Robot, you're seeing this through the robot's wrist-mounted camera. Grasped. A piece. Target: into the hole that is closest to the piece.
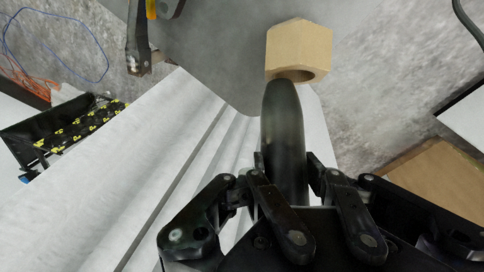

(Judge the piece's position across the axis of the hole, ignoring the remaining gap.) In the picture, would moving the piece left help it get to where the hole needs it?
No
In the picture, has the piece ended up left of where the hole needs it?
Yes
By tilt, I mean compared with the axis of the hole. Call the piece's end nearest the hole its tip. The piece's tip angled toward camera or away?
away
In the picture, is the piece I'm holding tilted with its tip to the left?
Yes
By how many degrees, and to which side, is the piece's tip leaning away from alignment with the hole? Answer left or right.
5.8 degrees, left
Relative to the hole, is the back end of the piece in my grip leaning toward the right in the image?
Yes
